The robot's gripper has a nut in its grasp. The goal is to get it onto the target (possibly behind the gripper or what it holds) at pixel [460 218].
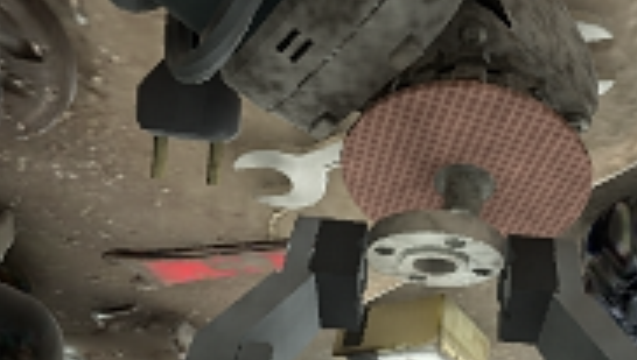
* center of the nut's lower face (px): (436, 241)
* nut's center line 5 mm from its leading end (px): (435, 262)
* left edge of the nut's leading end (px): (368, 235)
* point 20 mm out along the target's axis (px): (452, 287)
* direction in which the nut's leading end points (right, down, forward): [0.06, -0.92, 0.39]
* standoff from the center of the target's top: 0.0148 m
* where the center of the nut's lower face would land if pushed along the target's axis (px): (444, 189)

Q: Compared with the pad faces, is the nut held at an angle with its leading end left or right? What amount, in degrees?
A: Hard to tell from this view: probably between 10.0° left and 20.0° right. I'd look again from closer, or from another side.

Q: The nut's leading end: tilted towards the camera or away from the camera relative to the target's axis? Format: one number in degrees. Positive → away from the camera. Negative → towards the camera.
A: -11.6

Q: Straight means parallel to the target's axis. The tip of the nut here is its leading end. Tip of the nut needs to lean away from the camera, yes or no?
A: Yes

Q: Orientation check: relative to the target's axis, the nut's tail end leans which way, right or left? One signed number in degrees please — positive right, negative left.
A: 3.1

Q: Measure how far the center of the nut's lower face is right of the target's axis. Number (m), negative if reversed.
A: -0.0048

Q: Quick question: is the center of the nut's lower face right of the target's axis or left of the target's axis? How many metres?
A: left, 0.0048 m

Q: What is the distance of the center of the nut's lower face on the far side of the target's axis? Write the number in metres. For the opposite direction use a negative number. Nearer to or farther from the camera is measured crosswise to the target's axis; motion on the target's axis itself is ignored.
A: -0.0098

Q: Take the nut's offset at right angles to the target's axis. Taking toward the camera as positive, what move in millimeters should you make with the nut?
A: -9.8 mm
